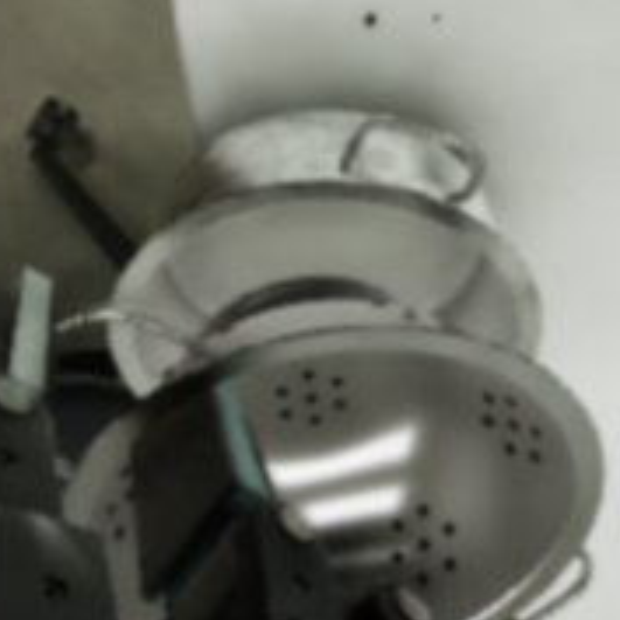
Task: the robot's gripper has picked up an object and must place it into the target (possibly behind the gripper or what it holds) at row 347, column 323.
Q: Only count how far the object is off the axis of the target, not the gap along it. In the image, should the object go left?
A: No

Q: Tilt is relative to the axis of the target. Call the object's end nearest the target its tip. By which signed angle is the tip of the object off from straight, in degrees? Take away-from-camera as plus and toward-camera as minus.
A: +7°

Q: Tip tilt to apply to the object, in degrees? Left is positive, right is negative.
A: -8°
